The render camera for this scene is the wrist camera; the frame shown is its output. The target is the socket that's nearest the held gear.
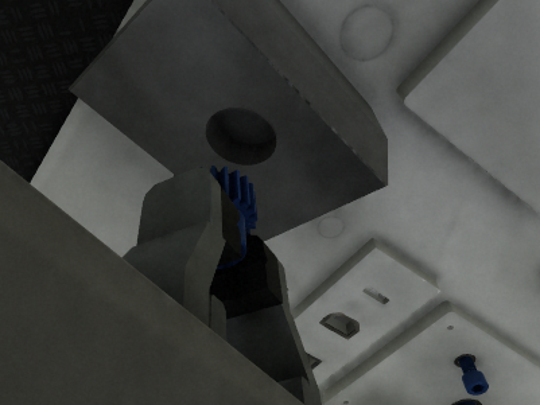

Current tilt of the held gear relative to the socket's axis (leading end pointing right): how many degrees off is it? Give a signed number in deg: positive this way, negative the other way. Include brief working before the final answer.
Leading end at x=215, y=193
10 mm back along its center line: x=215, y=221
If it were straight, that would be at x=205, y=220
The difference has a component of 9.8 px right
At about 3.77 px/mm, that's 9.8 / 3.77 = 2.6 mm
Its tail end leans asin(2.6 / 10) = 15° that way, so its leading end points left
Final answer: -15
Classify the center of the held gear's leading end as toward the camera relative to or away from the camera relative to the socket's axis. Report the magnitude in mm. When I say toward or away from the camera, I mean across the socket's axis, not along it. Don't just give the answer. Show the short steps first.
Leading end at x=215, y=193, socket at x=240, y=138
Gap along the axis ≈ 32.7 mm
Pushed straight in, it lands at x=240, y=124
Its miss has a component of 13.2 px toward the camera
Scale that way ≈ 2.27 px/mm
Offset = 13.2 / 2.27 = 5.8 mm
Final answer: 5.8 mm toward
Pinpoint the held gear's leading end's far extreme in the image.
x=207, y=218
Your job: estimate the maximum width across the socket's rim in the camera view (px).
73
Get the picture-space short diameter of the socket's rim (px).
54
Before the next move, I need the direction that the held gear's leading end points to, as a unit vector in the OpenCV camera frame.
[-0.08, -0.72, 0.69]
